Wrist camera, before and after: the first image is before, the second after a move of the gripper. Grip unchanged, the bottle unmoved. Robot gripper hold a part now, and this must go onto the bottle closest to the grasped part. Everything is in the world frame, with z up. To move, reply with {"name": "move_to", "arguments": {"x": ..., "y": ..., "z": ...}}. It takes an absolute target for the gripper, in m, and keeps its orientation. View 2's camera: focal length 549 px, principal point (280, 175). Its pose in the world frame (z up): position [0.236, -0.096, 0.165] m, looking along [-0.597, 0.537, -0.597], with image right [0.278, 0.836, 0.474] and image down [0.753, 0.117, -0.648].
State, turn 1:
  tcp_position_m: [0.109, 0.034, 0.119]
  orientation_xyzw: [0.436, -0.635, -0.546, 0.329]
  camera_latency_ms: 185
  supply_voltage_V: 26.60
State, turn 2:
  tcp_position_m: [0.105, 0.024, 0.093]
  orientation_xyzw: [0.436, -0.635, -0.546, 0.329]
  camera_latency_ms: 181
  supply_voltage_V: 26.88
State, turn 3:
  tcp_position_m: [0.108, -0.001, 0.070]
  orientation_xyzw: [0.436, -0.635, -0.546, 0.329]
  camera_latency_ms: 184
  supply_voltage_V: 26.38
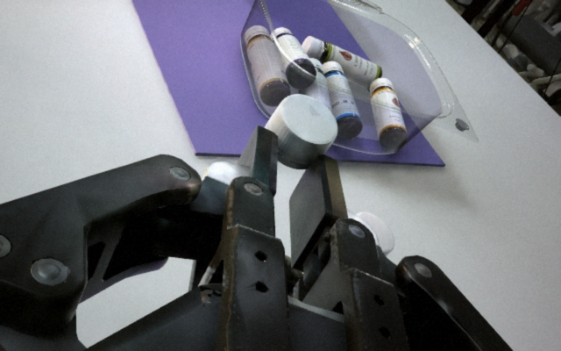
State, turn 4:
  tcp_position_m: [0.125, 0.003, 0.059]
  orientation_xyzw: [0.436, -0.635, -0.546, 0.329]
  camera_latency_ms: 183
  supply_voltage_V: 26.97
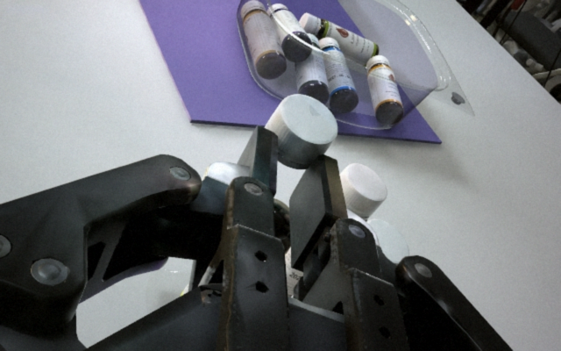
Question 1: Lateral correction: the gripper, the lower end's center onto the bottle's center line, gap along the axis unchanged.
{"name": "move_to", "arguments": {"x": 0.134, "y": 0.009, "z": 0.059}}
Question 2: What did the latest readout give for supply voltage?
26.97 V
